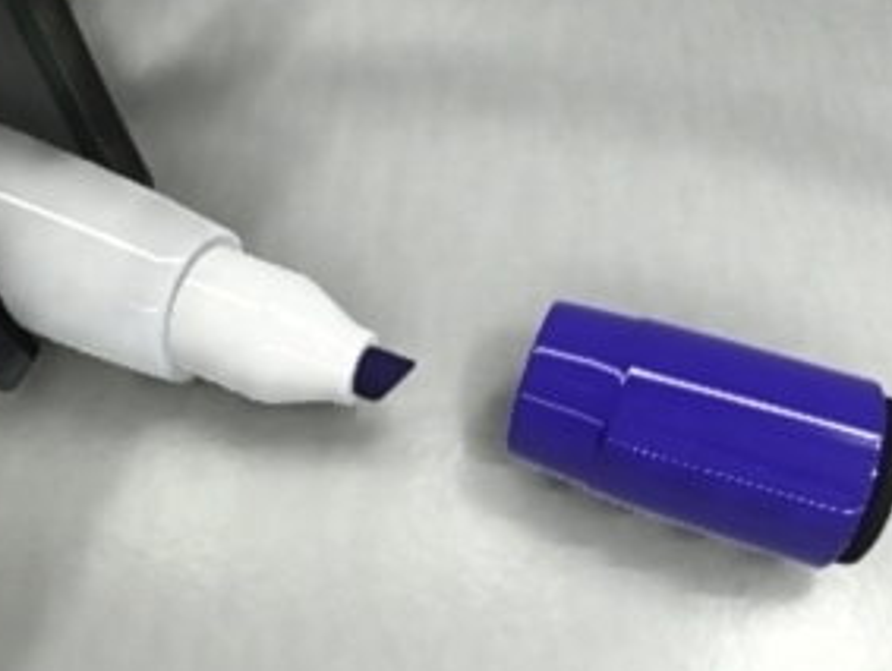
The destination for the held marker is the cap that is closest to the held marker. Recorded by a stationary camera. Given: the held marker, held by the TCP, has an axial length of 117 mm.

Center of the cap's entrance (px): (531, 376)
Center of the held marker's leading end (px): (412, 378)
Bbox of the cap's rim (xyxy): [508, 309, 554, 442]
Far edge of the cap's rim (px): (538, 380)
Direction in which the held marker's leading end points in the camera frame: [0.95, 0.32, 0.00]
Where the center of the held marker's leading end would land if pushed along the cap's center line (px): (516, 414)
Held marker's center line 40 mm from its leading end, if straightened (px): (65, 243)
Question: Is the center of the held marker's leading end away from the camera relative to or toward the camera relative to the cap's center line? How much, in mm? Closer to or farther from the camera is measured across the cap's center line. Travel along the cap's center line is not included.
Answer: Hard to tell from this view: somewhere between 12.0 mm toward and 1.0 mm toward. A closer look or another angle would help.
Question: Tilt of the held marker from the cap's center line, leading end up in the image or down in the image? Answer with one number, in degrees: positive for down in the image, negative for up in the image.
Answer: 1
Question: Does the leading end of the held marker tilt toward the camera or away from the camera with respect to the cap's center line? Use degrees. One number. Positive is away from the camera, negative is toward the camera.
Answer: 0
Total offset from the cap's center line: 4.3 mm
